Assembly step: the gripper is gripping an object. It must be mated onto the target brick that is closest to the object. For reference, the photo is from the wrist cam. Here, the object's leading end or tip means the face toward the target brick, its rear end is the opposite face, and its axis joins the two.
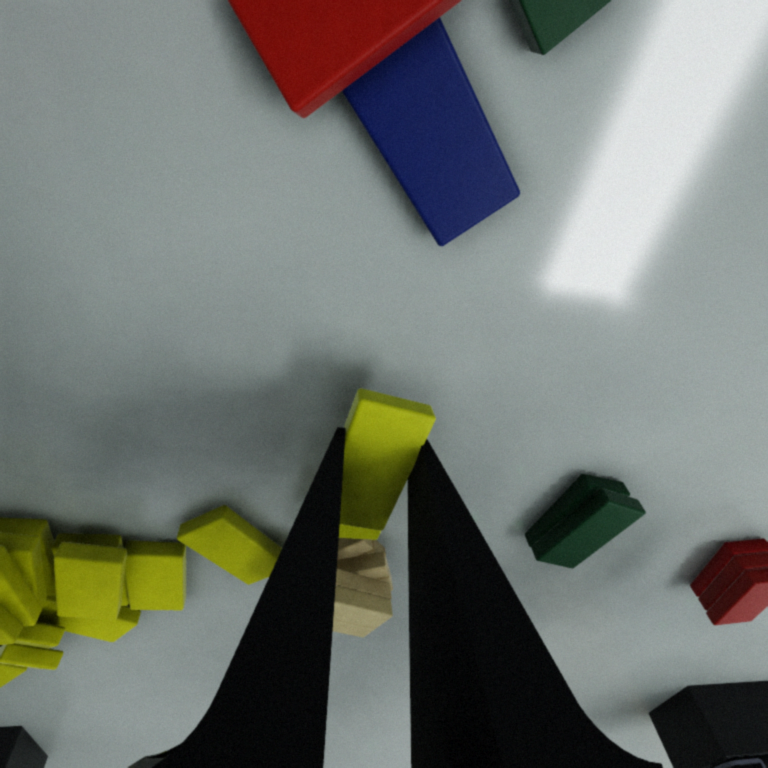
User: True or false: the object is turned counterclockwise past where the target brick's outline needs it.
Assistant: False
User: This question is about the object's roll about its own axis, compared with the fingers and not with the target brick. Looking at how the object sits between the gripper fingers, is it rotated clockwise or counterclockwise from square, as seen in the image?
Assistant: Clockwise
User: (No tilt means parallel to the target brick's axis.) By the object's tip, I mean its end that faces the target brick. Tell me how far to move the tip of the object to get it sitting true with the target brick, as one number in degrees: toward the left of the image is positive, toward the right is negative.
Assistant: -2°
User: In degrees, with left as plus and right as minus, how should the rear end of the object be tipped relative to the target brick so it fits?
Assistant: +2°
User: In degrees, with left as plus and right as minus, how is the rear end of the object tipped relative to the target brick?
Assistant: -2°
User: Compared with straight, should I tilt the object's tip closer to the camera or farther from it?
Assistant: Closer to the camera.
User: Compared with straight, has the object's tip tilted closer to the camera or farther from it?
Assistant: Farther from the camera.
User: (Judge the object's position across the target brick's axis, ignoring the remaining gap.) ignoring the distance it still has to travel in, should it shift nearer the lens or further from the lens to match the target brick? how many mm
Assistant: further from the lens, 29.1 mm
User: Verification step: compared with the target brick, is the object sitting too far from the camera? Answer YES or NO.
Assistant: NO
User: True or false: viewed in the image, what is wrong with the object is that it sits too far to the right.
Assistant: True
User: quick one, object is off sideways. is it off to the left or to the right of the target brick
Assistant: to the right
